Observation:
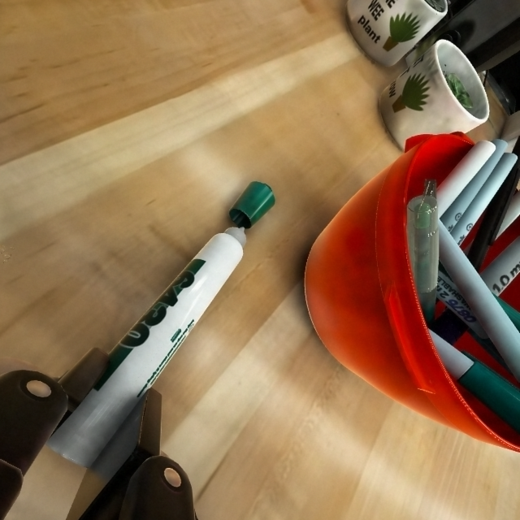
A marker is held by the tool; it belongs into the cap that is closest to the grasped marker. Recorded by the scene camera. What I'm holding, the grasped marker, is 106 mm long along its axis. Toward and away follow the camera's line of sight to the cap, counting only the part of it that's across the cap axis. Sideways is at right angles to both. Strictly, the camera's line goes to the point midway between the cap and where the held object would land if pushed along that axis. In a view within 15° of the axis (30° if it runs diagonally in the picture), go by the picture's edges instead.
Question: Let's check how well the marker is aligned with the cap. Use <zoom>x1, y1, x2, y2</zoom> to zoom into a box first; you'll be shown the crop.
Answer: <zoom>160, 190, 280, 310</zoom>
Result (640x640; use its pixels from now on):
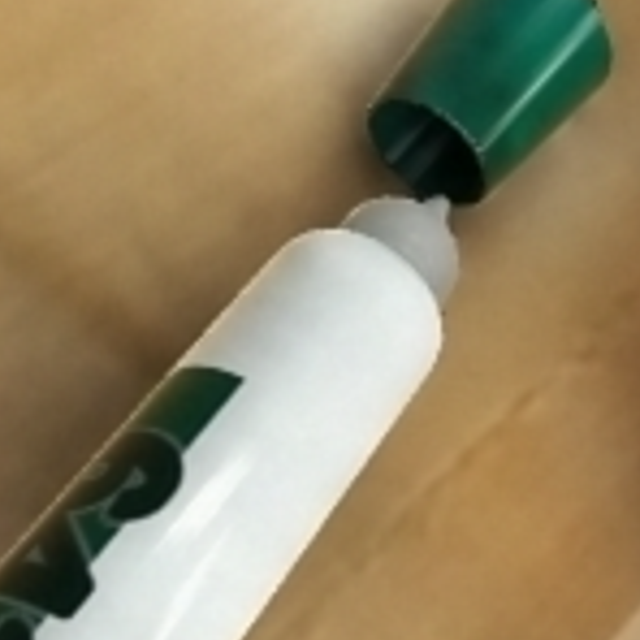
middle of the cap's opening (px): (426, 154)
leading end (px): (442, 200)
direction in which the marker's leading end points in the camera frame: [0.43, -0.66, 0.62]
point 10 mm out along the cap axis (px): (370, 218)
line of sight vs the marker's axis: 48°
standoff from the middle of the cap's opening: 6 mm
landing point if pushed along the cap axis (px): (475, 162)
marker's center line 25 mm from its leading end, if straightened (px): (289, 382)
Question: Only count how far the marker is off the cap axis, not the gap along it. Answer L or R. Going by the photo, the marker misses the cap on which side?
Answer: R
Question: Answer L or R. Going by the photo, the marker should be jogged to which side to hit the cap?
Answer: L
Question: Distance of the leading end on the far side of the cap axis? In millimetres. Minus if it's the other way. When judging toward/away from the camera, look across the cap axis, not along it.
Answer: -5
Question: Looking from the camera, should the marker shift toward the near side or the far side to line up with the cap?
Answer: Far side
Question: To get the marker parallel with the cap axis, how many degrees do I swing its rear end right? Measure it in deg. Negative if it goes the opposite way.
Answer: -1
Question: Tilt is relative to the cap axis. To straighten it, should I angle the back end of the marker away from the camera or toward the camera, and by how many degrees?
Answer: Away from the camera, 10 degrees
